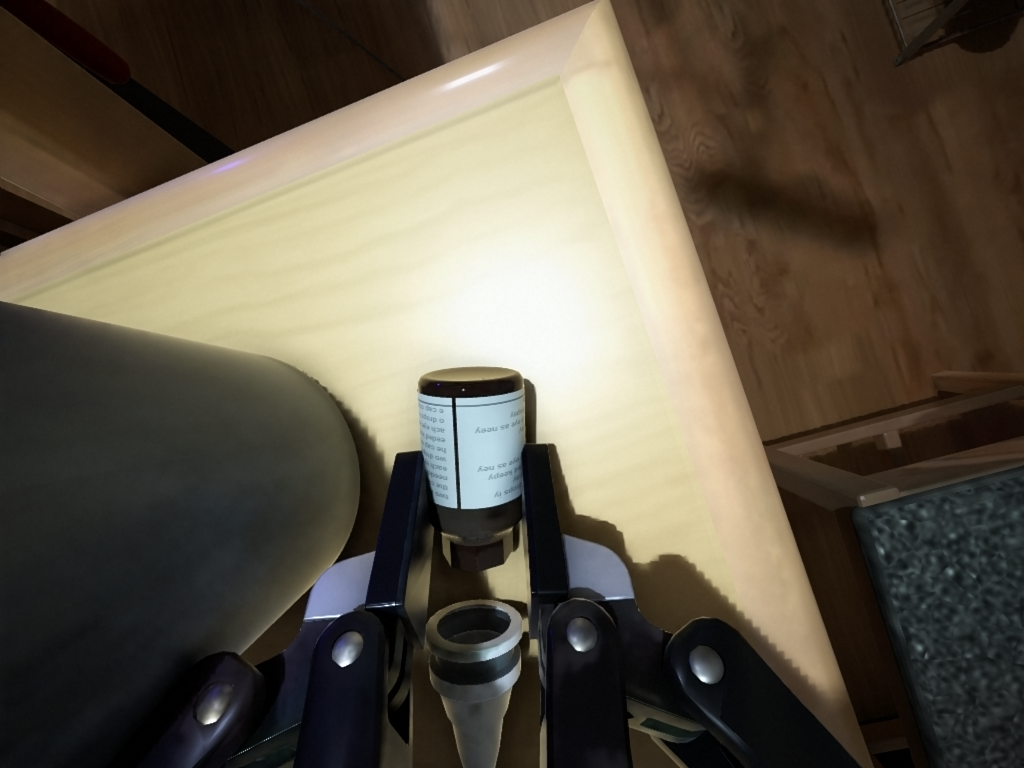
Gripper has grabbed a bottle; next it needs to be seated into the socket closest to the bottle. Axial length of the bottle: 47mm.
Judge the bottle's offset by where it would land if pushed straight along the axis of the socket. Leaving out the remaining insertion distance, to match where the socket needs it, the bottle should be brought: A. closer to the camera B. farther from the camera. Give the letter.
A

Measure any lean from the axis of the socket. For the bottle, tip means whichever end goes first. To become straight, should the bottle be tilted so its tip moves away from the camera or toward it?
It should be tilted so its tip moves toward the camera.

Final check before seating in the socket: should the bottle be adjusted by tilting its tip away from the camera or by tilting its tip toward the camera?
It should be adjusted by tilting its tip 11° toward the camera.

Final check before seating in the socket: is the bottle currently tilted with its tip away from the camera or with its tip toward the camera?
It is tilted with its tip 11° away from the camera.

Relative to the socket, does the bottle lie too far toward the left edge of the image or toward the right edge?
It lies too far toward the right edge.

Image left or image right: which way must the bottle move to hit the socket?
Image left
